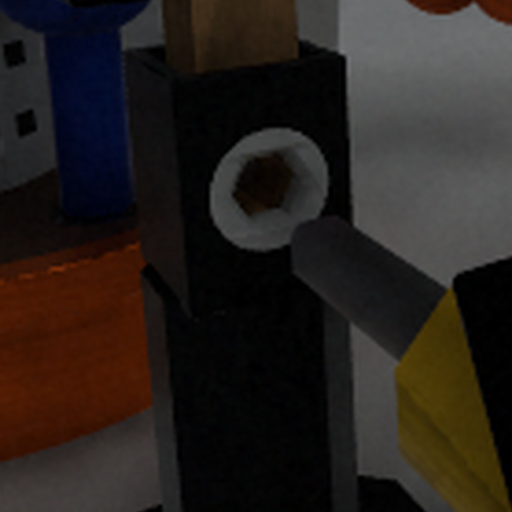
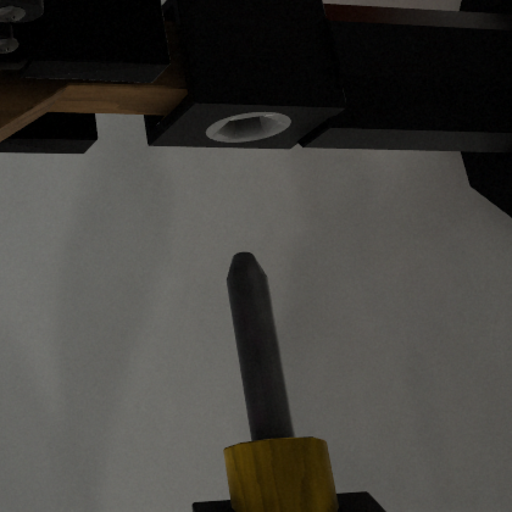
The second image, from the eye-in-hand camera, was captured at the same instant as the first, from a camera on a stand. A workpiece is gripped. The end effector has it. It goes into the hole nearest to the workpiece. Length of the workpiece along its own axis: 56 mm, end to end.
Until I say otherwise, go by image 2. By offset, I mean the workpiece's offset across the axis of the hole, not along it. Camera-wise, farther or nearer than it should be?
Farther

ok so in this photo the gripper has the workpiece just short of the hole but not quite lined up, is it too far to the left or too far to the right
too far to the left

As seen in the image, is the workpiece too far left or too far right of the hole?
Too far left

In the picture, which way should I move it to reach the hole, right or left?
right
